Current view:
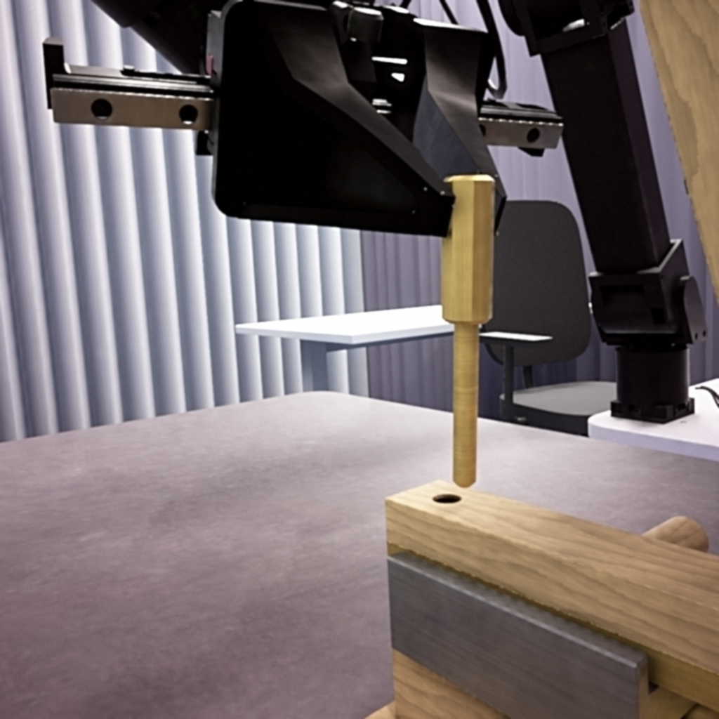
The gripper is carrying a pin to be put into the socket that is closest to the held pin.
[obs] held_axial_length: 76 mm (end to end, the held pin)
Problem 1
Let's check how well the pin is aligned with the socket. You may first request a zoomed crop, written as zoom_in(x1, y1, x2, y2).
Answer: zoom_in(370, 350, 570, 550)
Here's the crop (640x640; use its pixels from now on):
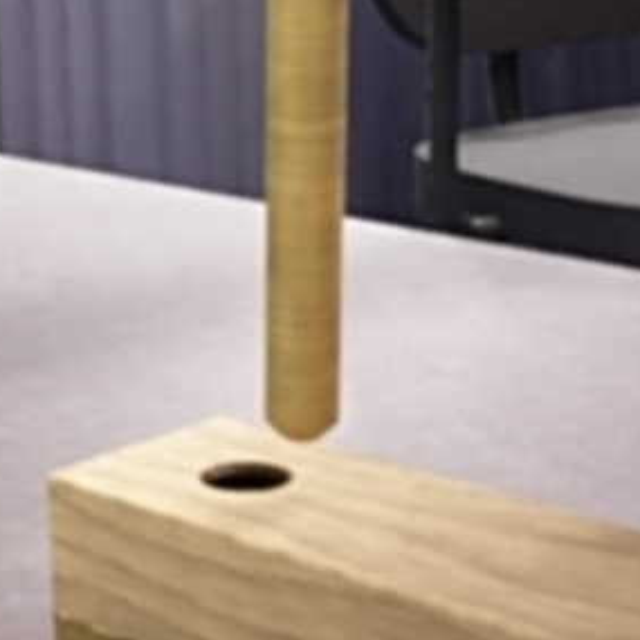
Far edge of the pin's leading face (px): [300, 421]
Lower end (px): [301, 435]
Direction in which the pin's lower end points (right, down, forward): [0.02, 0.98, 0.19]

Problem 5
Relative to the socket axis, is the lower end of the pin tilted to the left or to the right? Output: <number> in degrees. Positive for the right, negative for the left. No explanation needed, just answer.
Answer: -2
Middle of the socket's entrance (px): [245, 476]

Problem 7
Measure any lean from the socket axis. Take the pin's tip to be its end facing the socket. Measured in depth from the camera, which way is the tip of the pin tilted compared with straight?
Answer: Away from the camera

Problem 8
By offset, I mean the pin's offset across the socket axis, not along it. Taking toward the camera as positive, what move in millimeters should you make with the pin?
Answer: -7.2 mm
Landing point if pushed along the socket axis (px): [303, 506]
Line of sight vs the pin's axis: 69 degrees
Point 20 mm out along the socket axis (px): [236, 241]

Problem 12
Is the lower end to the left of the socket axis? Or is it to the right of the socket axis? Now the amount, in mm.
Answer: Right, 4.6 mm
